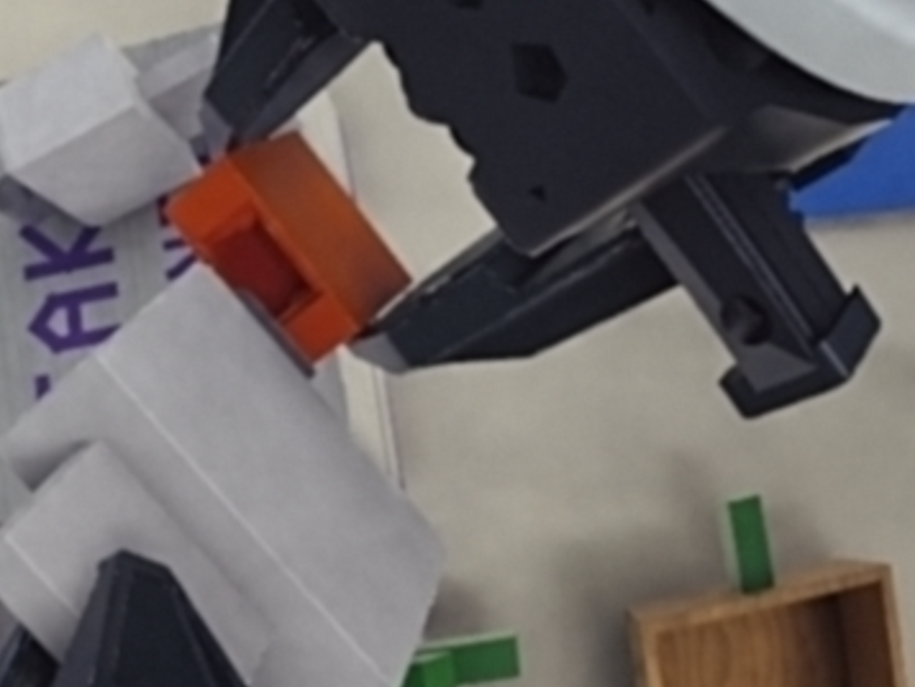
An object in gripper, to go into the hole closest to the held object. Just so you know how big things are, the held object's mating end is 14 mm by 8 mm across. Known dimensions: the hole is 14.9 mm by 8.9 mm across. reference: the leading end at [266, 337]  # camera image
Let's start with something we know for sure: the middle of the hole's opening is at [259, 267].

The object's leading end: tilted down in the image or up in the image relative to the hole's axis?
Up
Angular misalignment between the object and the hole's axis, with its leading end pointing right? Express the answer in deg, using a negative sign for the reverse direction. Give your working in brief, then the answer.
Leading end at [266, 337]
50 mm back along its center line: [86, 553]
If it were straight, that would be at [41, 509]
The difference has a component of 43.2 px right
At about 9.67 px/mm, that's 43.2 / 9.67 = 4.5 mm
Its back end leans asin(4.5 / 50) = 5° that way, so its leading end points left
Answer: -5
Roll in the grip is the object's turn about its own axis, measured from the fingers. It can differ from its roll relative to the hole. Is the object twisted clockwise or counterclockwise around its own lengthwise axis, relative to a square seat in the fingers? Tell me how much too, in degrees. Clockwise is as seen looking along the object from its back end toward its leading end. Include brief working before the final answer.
Across its leading end, its midline runs from [233, 300] to [298, 374]
Square in the fingers, that would run from [233, 300] to [298, 374]
So it's rolled about 0°
Answer: 0°
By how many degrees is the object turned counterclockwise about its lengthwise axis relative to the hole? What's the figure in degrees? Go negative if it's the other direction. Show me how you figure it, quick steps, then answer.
Across its leading end, its midline runs from [233, 300] to [298, 374]
Matched to the hole, that would run from [233, 300] to [298, 374]
So it's rolled about 0°
Answer: 0
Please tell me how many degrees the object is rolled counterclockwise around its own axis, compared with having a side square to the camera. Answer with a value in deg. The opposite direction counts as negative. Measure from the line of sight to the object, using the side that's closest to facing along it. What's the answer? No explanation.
-11
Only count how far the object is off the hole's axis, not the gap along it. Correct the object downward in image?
No
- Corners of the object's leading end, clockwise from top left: [216, 314], [251, 285], [316, 361], [280, 387]
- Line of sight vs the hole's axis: 29°
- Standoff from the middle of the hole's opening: 21.5 mm
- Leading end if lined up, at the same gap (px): [191, 311]
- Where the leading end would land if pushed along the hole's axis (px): [327, 290]
